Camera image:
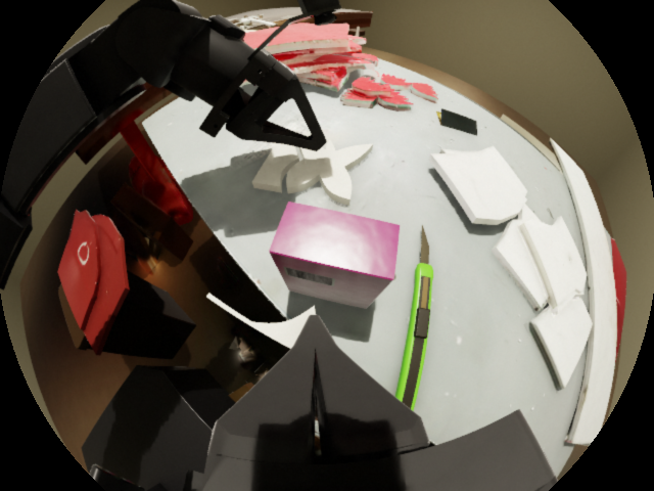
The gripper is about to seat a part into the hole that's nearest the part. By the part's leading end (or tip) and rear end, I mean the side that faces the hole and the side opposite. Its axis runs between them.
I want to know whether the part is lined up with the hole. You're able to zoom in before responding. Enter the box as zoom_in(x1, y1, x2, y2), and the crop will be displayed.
zoom_in(270, 230, 380, 340)
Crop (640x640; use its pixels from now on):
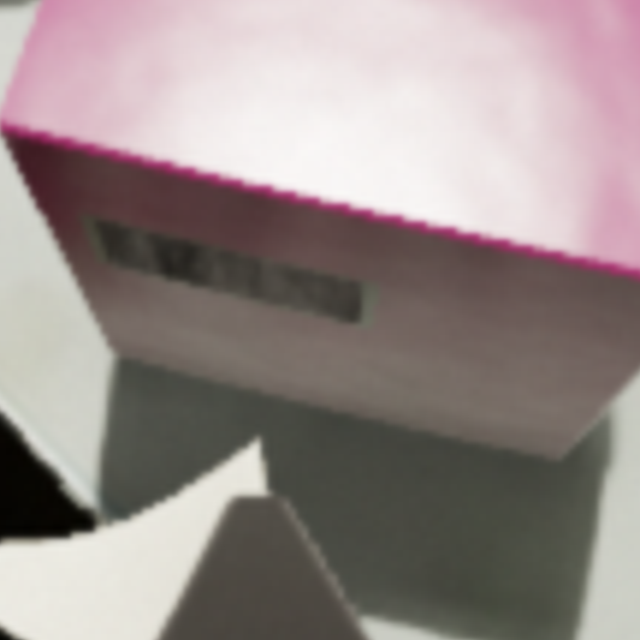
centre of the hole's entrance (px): [229, 273]
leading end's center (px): [259, 451]
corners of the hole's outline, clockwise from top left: [91, 217], [364, 283], [359, 324], [110, 263]
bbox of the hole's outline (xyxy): [91, 217, 364, 324]
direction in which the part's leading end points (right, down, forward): [0.43, -0.77, 0.46]
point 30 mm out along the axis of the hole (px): [144, 579]
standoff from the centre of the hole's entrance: 15.4 mm
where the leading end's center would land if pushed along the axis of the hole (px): [299, 299]
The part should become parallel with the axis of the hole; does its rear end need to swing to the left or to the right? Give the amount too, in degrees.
12.6 degrees right
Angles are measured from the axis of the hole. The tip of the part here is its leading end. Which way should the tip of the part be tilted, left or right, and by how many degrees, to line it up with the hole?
Left, 12.6 degrees
